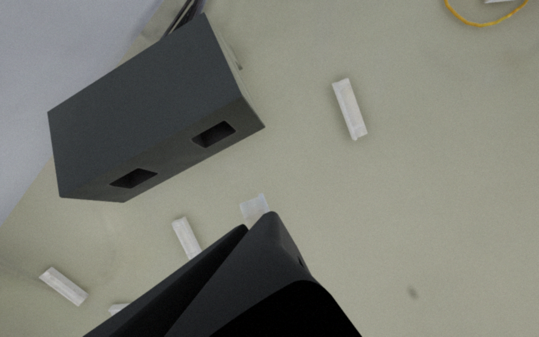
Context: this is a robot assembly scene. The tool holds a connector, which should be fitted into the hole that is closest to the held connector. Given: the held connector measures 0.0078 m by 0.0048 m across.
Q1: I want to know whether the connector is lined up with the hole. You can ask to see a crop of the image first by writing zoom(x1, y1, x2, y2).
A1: zoom(160, 100, 330, 270)
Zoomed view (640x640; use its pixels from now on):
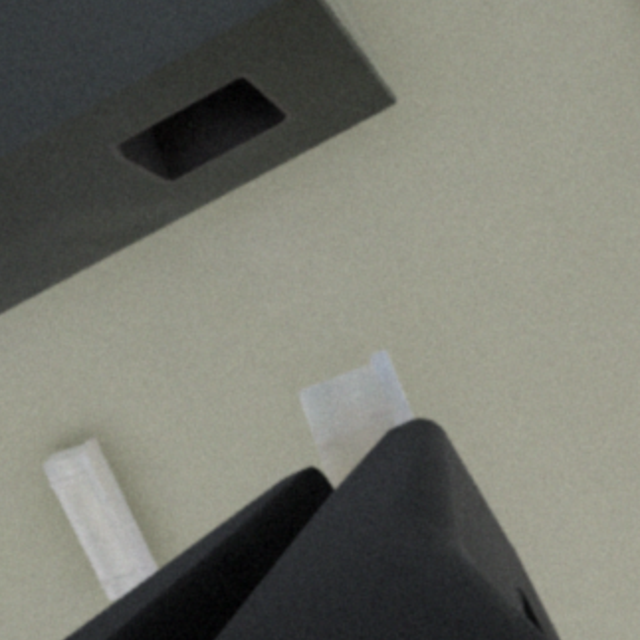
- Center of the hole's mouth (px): (203, 133)
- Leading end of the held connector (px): (341, 372)
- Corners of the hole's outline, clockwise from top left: (109, 149), (242, 75), (289, 118), (170, 182)
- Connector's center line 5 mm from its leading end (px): (363, 429)
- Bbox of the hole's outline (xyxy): [109, 75, 289, 182]
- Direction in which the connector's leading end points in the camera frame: [-0.38, -0.87, 0.33]
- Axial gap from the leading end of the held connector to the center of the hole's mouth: 22.8 mm
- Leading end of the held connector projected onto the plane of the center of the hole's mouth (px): (247, 140)
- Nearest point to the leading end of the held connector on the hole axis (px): (298, 378)
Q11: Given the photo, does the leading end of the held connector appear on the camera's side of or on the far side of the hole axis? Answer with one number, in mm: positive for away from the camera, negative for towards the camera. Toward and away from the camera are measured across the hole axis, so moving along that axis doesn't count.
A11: 3.9
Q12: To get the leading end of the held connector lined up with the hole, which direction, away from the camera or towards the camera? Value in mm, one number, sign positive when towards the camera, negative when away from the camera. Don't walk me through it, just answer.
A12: 3.9
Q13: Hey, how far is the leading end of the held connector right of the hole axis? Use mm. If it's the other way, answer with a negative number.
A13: 3.3
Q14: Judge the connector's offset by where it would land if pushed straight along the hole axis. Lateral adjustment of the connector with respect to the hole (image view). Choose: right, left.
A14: Left
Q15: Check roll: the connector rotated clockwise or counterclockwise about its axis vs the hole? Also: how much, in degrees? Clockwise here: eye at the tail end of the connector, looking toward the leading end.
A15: Clockwise, 19°
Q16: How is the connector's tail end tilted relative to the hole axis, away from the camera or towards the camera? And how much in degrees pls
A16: Towards, 2°
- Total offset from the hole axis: 5.1 mm
